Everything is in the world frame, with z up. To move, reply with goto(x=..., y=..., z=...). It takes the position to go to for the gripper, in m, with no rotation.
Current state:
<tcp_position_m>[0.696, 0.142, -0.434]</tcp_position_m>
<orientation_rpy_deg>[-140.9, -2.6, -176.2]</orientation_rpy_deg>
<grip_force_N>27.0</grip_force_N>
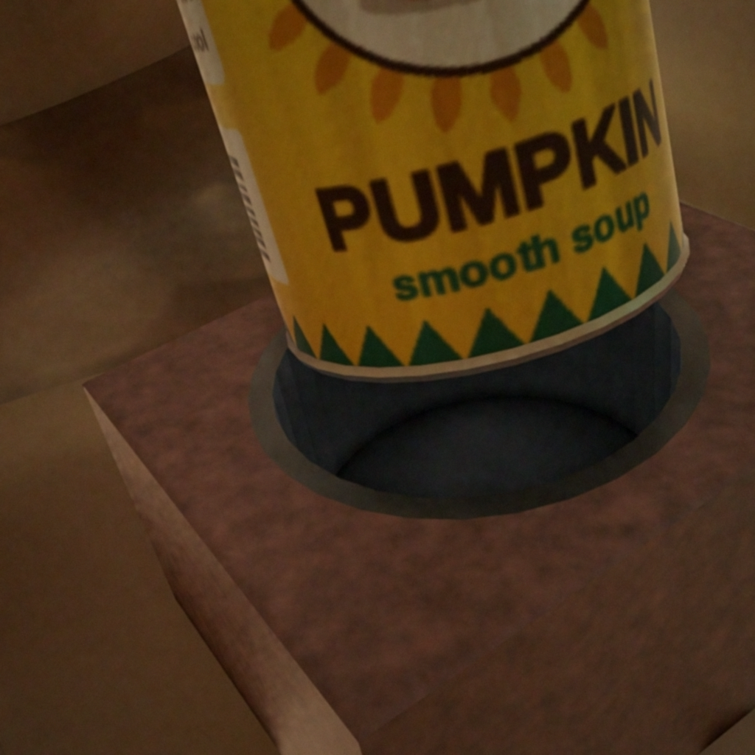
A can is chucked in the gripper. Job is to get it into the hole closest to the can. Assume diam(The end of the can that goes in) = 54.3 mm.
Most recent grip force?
27.0 N

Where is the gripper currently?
[0.696, 0.142, -0.434]

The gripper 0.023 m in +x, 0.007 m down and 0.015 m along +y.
goto(x=0.719, y=0.157, z=-0.441)

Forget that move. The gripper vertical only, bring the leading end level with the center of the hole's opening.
goto(x=0.696, y=0.142, z=-0.443)
